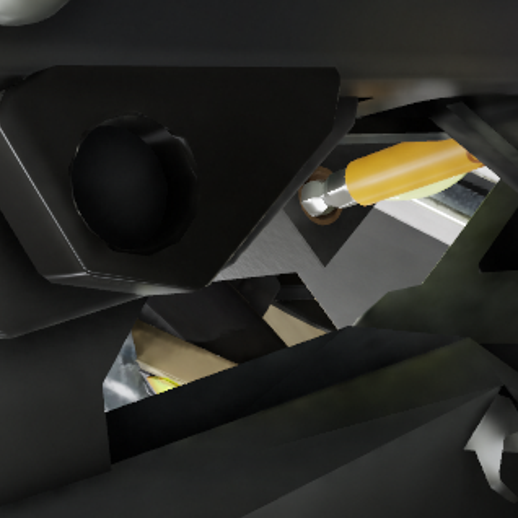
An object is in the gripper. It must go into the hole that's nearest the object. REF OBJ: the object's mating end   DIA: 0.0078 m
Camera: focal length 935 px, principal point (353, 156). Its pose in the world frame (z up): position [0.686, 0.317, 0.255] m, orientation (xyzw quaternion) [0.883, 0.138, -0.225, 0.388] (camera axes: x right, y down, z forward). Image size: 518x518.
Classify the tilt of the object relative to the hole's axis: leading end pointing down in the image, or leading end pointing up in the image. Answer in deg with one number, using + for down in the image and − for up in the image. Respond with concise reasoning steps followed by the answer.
Leading end at (309, 201)
20 mm back along its center line: (399, 169)
If it were straight, that would be at (390, 185)
The difference has a component of 14.3 px up in the image
At about 6.32 px/mm, that's 14.3 / 6.32 = 2.3 mm
Its rear end leans asin(2.3 / 20) = 7° that way, so its leading end points down in the image
=> +7

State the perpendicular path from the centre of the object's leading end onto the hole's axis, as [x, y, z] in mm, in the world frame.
[1.1, -1.1, -3.4]

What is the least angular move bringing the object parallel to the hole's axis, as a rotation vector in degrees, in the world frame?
[8, -8, -1]

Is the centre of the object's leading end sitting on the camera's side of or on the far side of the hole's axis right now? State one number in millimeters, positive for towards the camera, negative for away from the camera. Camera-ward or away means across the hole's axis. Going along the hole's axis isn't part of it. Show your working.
Leading end at (309, 201), hole at (321, 195)
Gap along the axis ≈ 0.9 mm
Pushed straight in, it lands at (306, 201)
Its miss has a component of 16.4 px towards the camera
Scale that way ≈ 4.36 px/mm
Offset = 16.4 / 4.36 = 3.8 mm
=> +3.8

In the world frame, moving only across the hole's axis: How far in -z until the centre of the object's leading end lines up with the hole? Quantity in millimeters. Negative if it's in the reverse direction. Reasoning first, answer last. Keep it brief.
Move down in the image ≈ -0.5 mm, along [0.59, -0.61, 0.54]
Move away from the camera ≈ 3.7 mm, along [0.37, -0.39, -0.84]
z: -0.5 × 0.54 + 3.7 × -0.84 = -3.4 mm
=> +3.4

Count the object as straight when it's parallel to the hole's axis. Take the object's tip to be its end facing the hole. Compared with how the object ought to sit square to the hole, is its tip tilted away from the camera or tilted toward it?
Toward it

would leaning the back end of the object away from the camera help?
no

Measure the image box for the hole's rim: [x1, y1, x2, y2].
[302, 171, 340, 219]

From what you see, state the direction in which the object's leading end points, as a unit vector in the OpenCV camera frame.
[-0.74, 0.28, 0.61]

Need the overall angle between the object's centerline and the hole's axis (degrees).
11°
